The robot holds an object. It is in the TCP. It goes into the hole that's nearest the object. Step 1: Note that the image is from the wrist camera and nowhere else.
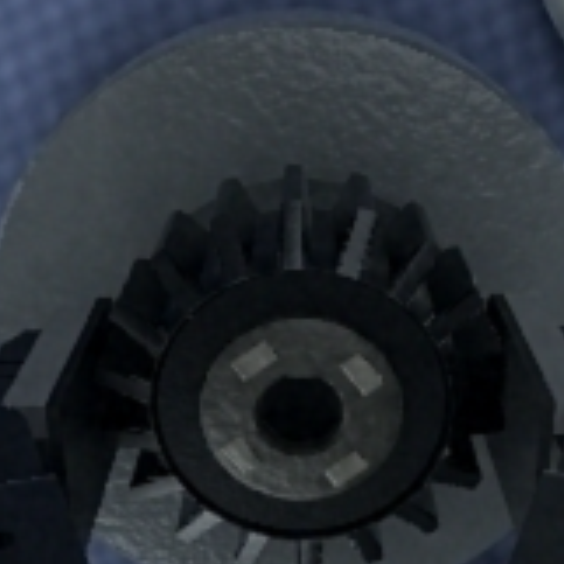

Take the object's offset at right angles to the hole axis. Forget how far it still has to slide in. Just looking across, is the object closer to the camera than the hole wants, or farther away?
closer
